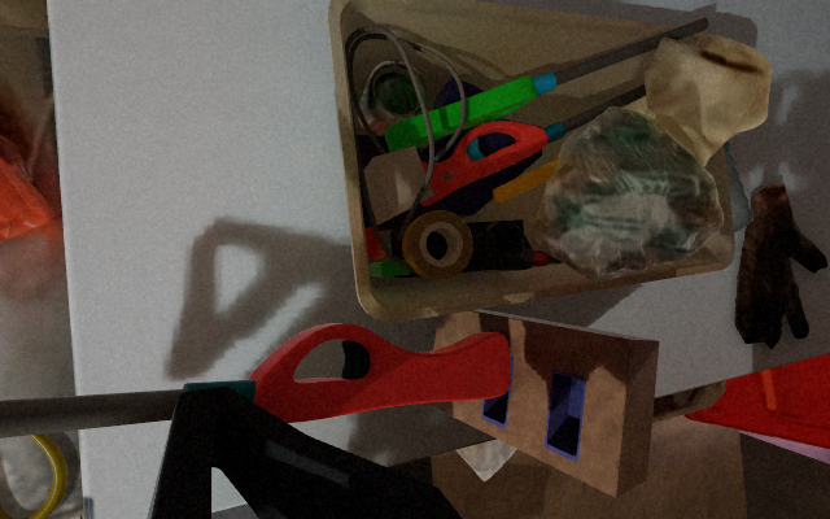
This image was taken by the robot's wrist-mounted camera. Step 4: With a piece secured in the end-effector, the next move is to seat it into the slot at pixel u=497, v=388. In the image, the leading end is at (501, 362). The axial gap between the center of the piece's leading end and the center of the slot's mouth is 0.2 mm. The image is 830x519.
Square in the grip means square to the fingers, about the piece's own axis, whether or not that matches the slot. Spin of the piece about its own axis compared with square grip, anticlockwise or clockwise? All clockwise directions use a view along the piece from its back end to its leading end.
anticlockwise
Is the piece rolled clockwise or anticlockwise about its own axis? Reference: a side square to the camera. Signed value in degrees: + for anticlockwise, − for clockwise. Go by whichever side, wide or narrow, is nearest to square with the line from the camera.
-6
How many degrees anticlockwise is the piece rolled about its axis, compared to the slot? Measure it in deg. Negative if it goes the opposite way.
10
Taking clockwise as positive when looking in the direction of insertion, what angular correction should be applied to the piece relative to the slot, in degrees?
10°
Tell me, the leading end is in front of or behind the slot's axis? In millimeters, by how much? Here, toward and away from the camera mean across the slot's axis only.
5.4 mm in front
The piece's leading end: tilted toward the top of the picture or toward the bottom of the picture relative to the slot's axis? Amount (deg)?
1° up
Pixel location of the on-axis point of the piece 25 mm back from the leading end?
(473, 364)
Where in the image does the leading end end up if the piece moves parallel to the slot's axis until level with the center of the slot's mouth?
(501, 362)
